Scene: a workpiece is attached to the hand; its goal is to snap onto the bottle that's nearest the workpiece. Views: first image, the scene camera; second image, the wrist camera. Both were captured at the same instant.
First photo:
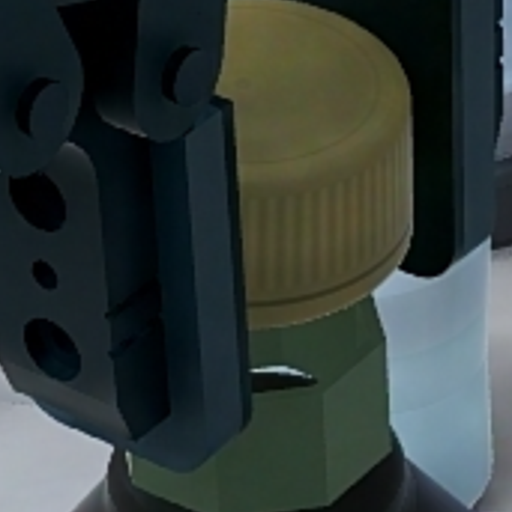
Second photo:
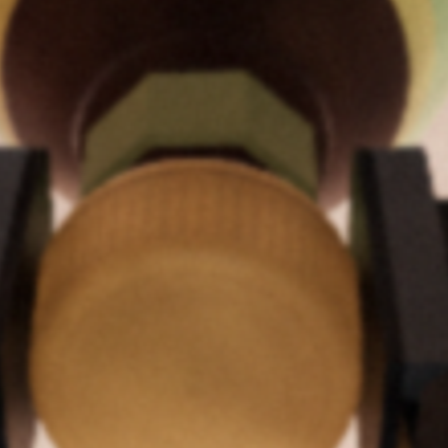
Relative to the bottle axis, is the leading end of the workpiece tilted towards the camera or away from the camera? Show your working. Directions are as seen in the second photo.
If it were straight, the workpiece would be seen about 36° from end-on
It's seen about 31° from end-on
Its tail end leans 36 - 31 = 5° towards the camera, so its leading end points away from the camera
=> Away
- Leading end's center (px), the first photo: (239, 229)
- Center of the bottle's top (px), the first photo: (248, 325)
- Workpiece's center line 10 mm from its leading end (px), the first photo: (241, 141)
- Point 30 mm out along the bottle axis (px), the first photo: (231, 52)
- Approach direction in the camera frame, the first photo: [0.05, 0.81, 0.59]
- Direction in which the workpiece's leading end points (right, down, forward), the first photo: [-0.02, 0.77, 0.63]
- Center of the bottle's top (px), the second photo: (198, 234)
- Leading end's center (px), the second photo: (196, 296)
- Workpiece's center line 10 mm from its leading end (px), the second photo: (194, 351)
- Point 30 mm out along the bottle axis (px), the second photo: (192, 419)
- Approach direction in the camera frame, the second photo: [0.11, -0.57, 0.81]
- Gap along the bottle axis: 10.7 mm
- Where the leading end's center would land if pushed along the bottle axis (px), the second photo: (198, 236)
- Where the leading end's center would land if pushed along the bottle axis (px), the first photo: (245, 324)
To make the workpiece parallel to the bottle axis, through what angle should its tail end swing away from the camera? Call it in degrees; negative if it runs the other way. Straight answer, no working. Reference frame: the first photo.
3
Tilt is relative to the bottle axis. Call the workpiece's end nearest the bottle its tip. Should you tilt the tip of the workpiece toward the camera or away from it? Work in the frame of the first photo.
toward
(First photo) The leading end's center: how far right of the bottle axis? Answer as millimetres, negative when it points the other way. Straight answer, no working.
-0.3
